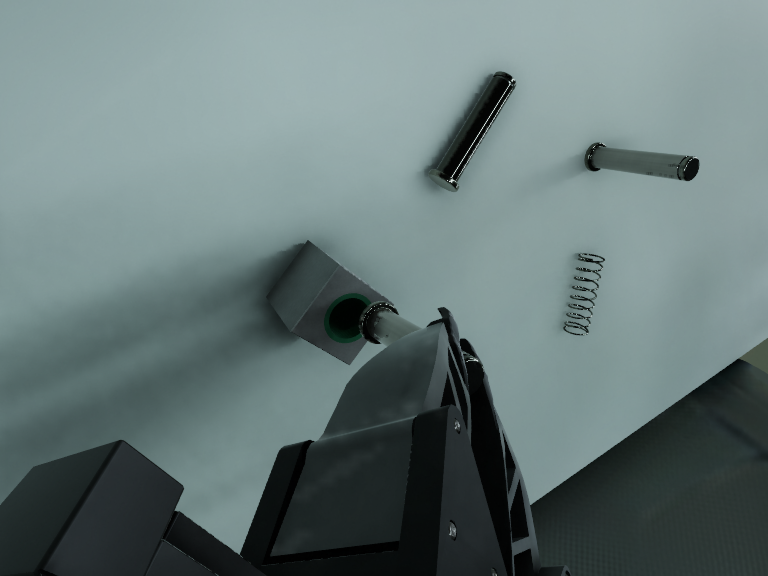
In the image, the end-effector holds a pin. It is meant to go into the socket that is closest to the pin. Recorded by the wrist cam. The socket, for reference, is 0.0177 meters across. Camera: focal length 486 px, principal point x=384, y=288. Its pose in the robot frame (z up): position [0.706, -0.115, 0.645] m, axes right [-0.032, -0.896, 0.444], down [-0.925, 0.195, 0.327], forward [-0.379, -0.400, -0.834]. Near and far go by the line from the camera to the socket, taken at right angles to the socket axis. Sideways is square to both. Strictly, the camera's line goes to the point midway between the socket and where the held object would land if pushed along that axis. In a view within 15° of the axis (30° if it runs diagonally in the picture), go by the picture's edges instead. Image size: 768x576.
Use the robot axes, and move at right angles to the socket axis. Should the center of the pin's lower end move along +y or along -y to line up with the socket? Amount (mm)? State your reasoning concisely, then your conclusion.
Move toward the bottom of the picture ≈ 6.7 mm, along [-0.62, 0.78, 0.00]
Move to the far side ≈ -0.2 mm, along [-0.78, -0.62, 0.00]
y: 6.7 × 0.78 + -0.2 × -0.62 = 5.4 mm
=> 5.4 mm +y
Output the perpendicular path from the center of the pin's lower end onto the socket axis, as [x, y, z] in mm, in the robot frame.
[-4.0, 5.3, 0.0]
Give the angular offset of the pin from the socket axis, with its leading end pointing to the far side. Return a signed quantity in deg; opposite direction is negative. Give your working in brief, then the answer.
If it were straight, the pin would be seen about 35° from end-on
It's seen about 30° from end-on
Its rear end leans 35 - 30 = 5° to the near side, so its leading end points to the far side
=> 5
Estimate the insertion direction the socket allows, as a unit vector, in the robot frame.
[0.00, 0.00, -1.00]
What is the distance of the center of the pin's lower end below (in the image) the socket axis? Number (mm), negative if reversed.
-6.7
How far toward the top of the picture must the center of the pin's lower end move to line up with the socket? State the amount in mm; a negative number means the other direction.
-6.7
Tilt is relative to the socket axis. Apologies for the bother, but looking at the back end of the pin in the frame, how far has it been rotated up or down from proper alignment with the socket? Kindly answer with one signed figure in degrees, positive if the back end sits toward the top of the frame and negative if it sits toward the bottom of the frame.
+5°
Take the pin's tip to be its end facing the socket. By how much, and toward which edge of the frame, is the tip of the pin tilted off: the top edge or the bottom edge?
5° toward the bottom edge
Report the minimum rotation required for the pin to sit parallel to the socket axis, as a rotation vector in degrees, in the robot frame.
[0, -7, 0]
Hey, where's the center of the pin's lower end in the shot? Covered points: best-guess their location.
x=377, y=321
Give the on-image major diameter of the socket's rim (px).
44
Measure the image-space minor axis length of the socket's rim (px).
37
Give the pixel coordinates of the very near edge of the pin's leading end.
x=363, y=308
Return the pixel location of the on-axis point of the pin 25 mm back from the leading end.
x=409, y=341
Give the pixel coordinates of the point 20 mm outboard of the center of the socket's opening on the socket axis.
x=370, y=339
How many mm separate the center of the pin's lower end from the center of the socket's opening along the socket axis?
15.6 mm
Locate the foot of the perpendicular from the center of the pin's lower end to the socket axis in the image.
x=365, y=334
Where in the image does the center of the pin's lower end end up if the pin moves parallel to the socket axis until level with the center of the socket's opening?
x=361, y=306
